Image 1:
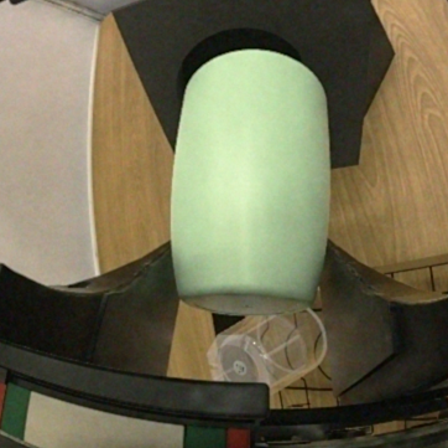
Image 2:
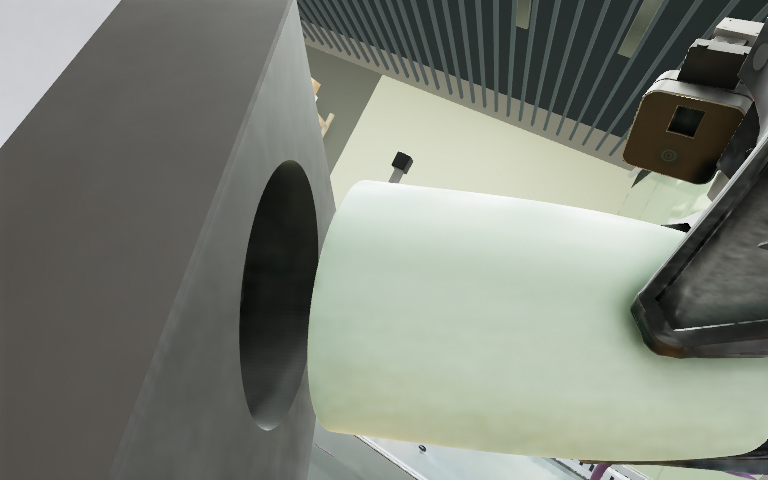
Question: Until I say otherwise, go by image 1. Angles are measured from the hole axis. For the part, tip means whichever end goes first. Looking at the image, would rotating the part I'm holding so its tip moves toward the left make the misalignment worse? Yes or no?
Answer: No

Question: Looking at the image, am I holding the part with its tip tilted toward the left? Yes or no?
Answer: No

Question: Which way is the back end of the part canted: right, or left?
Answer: It's canted left.

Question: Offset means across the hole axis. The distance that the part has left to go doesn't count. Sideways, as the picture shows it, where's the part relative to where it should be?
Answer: Too far right

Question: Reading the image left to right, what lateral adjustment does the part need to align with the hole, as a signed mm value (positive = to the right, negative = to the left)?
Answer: -5.7 mm

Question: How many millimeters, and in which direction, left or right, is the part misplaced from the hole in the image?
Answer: 5.7 mm, right

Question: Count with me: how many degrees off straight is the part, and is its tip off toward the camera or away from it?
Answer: 8.4 degrees, toward the camera.

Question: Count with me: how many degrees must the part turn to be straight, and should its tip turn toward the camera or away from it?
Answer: 8.4 degrees, away from the camera.

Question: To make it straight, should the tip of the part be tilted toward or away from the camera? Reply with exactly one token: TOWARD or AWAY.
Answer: AWAY
